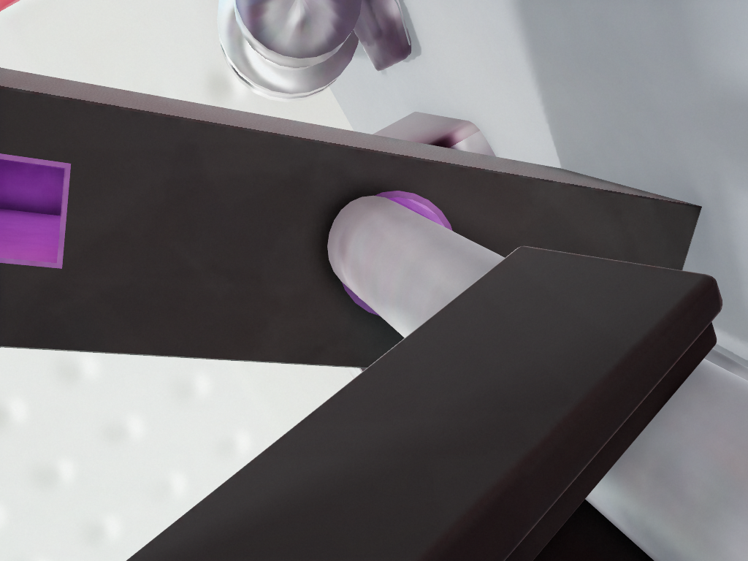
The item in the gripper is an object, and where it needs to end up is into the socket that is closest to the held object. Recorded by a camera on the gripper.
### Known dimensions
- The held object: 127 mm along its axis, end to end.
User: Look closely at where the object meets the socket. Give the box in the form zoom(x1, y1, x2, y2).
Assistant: zoom(250, 100, 540, 390)
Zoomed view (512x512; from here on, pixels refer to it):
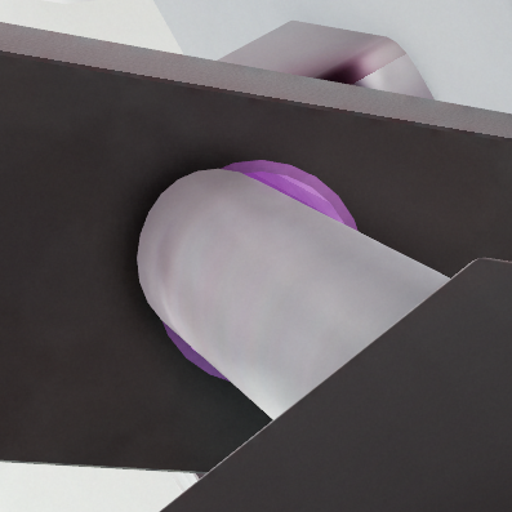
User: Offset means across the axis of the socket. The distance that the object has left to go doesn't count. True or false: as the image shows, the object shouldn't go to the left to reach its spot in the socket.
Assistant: True
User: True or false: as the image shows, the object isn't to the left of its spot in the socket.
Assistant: False
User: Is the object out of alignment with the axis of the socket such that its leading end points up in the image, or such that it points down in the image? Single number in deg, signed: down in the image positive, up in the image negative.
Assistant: -1
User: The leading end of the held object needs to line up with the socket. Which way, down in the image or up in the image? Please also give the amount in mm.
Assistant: down, 4 mm
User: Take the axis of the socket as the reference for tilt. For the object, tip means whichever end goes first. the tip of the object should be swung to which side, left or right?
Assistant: right
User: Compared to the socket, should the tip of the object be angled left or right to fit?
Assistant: Right.
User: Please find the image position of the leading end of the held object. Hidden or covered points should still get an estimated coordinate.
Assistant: [214, 253]
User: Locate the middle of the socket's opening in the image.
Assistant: [263, 276]
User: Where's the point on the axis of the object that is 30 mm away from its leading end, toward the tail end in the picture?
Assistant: [332, 334]
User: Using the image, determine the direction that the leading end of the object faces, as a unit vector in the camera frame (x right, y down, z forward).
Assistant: [-0.37, -0.30, 0.88]
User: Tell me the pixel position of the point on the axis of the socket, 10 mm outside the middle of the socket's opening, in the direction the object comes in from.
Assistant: [293, 299]
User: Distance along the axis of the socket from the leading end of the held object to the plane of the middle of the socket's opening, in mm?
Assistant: 3 mm
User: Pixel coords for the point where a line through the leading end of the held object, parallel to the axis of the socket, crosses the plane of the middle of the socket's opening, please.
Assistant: [207, 247]
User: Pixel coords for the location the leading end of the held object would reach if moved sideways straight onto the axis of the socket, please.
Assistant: [271, 282]
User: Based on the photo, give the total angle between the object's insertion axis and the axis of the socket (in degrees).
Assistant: 4 degrees
